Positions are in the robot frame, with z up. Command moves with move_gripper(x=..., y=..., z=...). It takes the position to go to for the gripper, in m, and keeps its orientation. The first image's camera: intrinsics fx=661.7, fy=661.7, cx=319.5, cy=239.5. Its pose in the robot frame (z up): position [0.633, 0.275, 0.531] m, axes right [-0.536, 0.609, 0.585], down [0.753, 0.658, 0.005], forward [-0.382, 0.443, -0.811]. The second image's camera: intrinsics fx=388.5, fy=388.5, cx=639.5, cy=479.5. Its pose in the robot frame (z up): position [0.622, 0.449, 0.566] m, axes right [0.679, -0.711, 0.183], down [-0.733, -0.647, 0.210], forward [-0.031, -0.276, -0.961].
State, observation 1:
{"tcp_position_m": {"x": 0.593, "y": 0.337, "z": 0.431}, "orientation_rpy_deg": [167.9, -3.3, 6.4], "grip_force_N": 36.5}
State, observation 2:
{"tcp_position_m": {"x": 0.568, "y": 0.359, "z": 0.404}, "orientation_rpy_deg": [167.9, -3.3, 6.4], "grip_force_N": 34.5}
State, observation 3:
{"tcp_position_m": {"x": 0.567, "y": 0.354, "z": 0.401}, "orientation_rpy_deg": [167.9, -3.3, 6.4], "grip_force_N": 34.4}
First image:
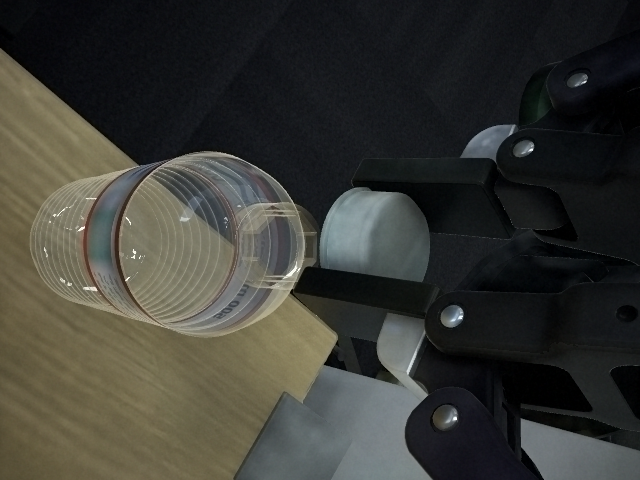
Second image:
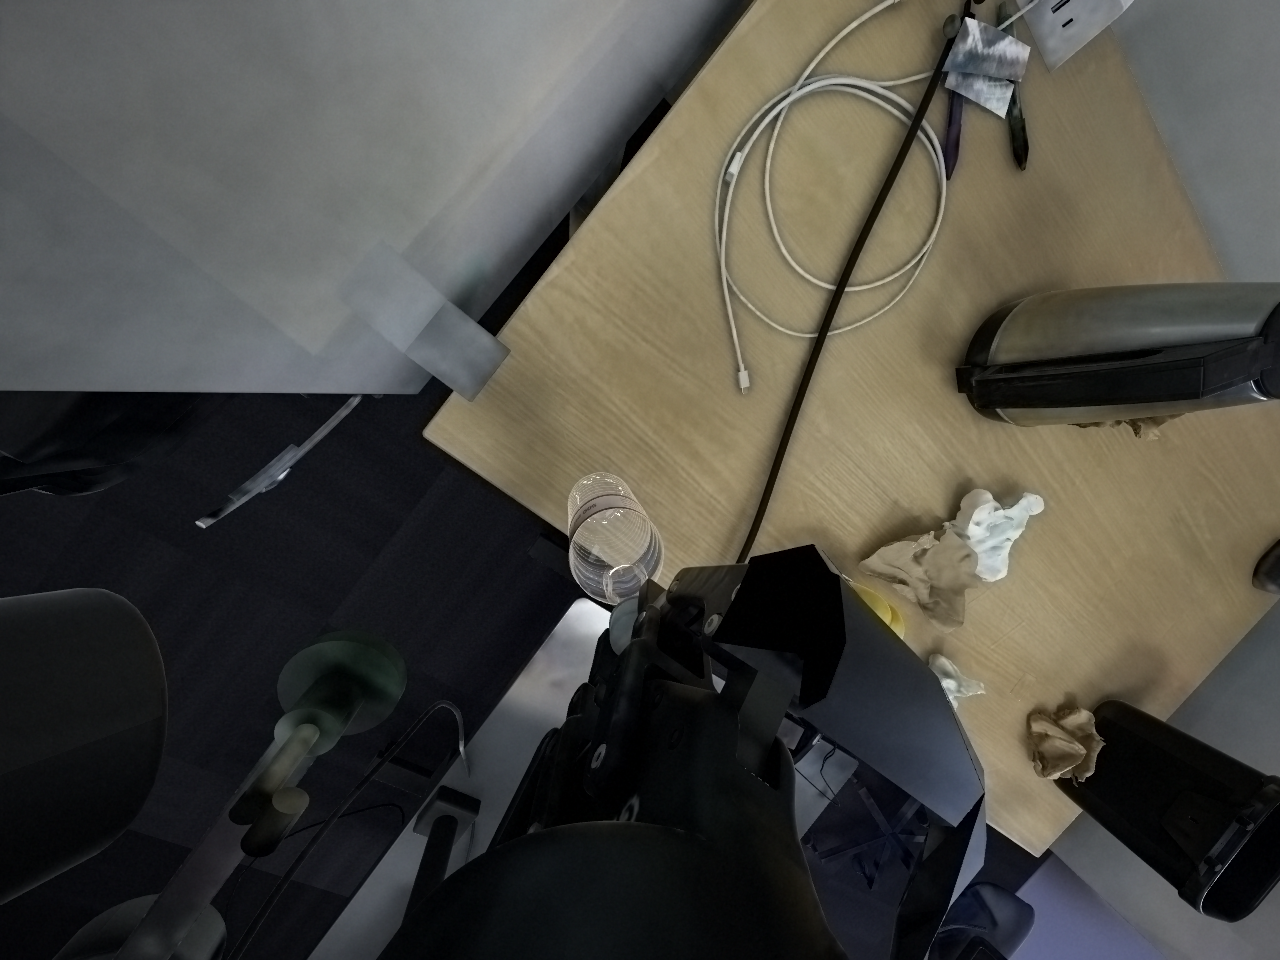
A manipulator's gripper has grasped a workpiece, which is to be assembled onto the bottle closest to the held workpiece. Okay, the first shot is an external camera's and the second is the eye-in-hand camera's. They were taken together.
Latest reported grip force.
34.4 N
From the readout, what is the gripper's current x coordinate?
0.567
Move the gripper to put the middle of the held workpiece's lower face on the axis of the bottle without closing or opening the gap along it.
move_gripper(x=0.567, y=0.355, z=0.401)
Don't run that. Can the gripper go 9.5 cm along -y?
move_gripper(x=0.567, y=0.259, z=0.401)
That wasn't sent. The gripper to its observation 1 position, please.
move_gripper(x=0.593, y=0.337, z=0.431)
